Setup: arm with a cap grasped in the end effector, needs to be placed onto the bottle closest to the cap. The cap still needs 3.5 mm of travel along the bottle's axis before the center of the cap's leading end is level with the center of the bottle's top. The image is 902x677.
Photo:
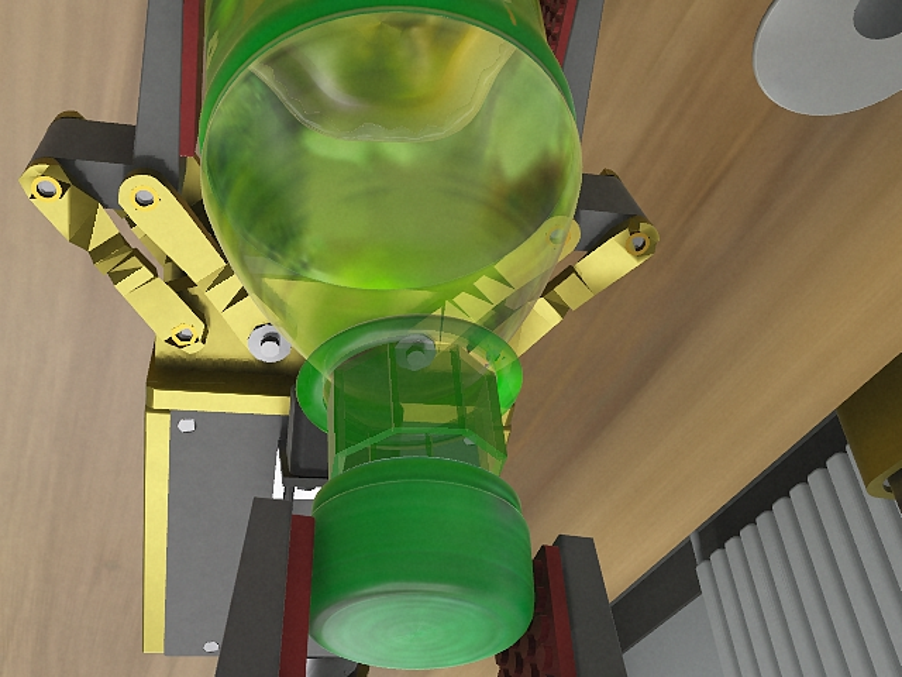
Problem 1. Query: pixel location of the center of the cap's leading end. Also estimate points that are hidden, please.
(417, 510)

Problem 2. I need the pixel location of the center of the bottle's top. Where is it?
(417, 474)

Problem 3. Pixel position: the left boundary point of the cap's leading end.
(312, 512)

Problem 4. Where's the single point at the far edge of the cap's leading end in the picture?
(420, 557)

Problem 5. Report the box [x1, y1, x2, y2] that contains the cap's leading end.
[312, 454, 521, 557]

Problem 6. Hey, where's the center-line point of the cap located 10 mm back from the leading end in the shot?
(416, 579)

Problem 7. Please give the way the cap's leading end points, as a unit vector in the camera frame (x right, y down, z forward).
[-0.01, -0.78, 0.63]

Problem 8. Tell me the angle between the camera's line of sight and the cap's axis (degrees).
61

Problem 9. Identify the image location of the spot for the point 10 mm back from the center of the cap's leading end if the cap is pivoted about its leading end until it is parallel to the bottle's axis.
(422, 580)

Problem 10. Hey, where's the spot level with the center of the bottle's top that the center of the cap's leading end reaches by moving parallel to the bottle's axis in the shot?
(415, 487)

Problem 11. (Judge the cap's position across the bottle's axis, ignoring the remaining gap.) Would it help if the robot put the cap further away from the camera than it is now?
No

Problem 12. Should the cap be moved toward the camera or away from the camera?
toward the camera

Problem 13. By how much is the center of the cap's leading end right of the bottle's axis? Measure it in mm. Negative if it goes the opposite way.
-0.4

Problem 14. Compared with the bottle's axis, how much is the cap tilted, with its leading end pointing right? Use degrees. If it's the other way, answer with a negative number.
+4

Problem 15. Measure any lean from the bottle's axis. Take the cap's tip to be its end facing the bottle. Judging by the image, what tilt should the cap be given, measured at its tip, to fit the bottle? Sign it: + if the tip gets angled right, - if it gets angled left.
-4°

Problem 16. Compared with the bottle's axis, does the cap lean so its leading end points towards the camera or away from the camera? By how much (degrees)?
1° away
